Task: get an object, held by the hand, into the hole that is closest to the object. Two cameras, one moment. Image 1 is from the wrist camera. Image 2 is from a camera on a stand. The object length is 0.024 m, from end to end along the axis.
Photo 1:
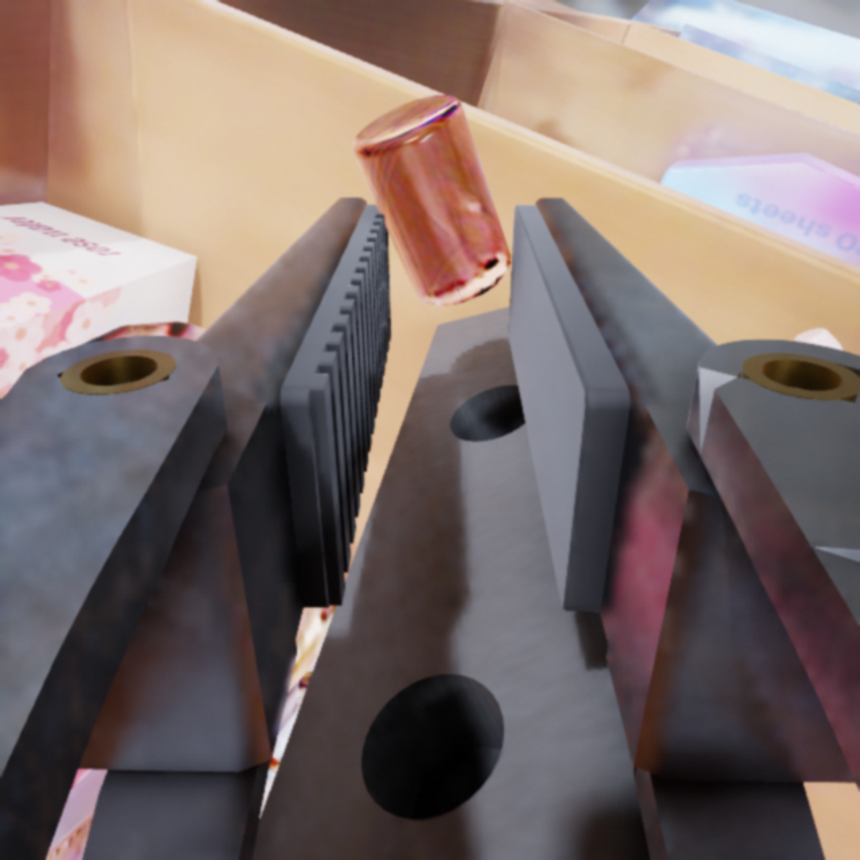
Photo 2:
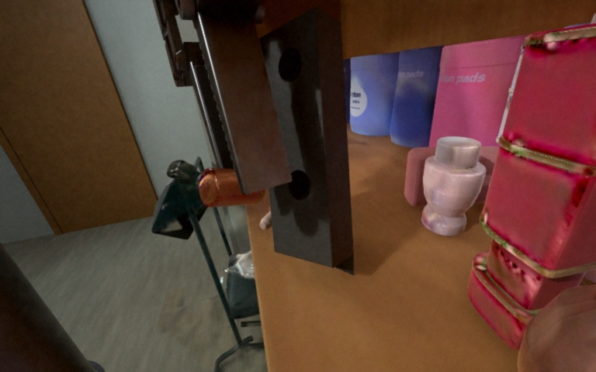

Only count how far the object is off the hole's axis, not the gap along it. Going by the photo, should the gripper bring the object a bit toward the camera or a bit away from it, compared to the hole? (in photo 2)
A bit toward the camera, 3 mm.

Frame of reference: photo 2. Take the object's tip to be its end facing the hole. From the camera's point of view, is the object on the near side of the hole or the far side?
The far side.

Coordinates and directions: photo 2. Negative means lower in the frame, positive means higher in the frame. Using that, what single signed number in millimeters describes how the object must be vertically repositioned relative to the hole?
-3 mm

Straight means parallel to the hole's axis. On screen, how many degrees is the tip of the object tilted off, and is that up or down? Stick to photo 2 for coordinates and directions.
8°, down

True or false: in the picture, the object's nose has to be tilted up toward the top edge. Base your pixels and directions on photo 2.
True
